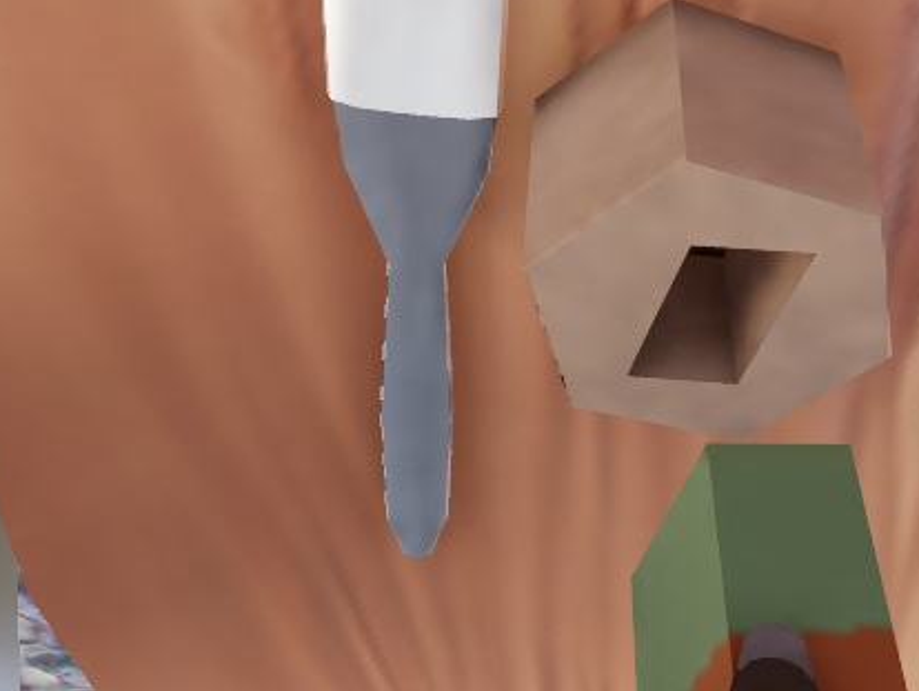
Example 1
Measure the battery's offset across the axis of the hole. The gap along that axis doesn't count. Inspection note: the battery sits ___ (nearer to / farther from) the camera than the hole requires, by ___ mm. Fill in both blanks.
Nearer to, 1.9 mm

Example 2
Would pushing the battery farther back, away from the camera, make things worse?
No
